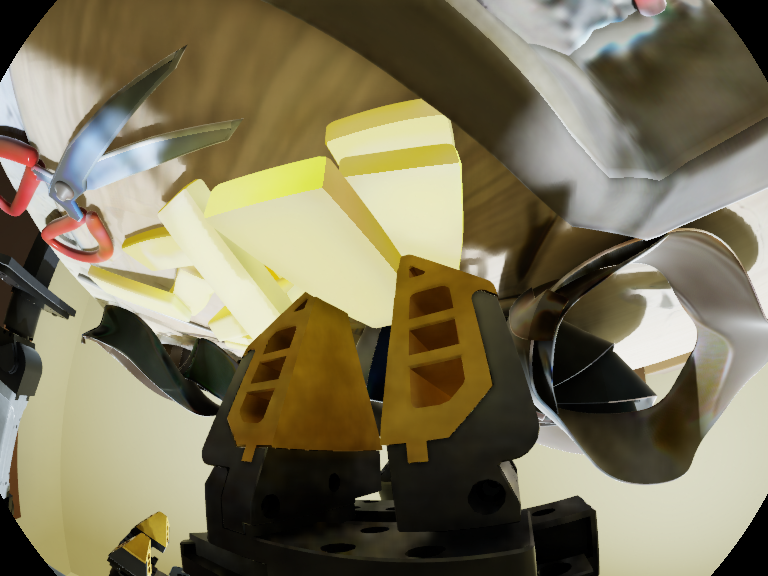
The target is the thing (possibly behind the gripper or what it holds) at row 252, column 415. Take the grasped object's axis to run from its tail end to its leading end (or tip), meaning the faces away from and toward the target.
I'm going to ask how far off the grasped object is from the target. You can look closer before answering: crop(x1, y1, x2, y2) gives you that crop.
crop(90, 0, 560, 470)
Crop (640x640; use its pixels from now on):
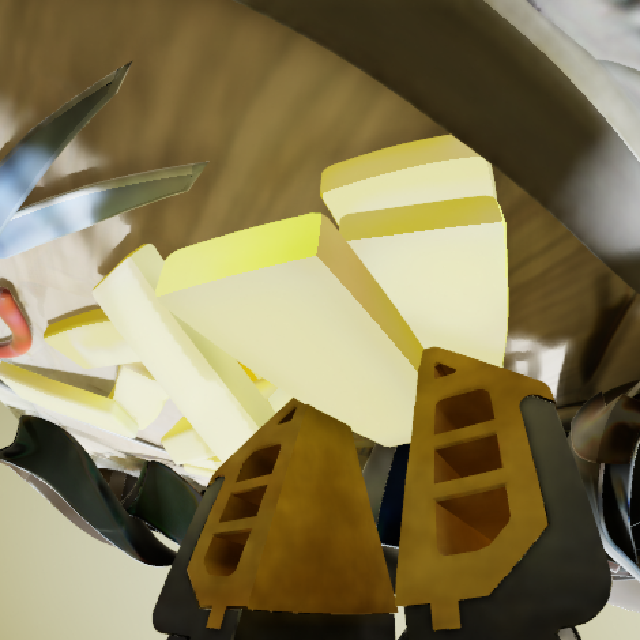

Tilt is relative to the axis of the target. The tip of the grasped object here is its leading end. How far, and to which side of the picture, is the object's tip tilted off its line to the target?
10° to the left

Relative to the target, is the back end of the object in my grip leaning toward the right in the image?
Yes

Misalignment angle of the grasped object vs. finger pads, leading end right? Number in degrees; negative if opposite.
1

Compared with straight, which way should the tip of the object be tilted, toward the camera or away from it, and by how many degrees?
Away from the camera, 2°

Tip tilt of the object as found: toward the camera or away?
As found, the tip is tilted 2° toward the camera.

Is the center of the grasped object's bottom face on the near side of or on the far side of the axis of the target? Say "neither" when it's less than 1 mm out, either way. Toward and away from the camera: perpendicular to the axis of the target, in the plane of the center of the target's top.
near side

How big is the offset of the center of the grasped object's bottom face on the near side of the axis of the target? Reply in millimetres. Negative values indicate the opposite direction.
6.2

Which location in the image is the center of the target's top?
[442, 344]

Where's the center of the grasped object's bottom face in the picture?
[359, 352]

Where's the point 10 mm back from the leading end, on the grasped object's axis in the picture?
[363, 390]

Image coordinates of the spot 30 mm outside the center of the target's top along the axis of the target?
[442, 457]

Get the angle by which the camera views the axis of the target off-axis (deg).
58 degrees

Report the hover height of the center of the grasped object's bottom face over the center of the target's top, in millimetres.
7.3 mm

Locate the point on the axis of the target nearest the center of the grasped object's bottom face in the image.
[442, 369]

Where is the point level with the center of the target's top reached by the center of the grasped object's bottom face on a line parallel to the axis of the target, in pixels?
[362, 326]
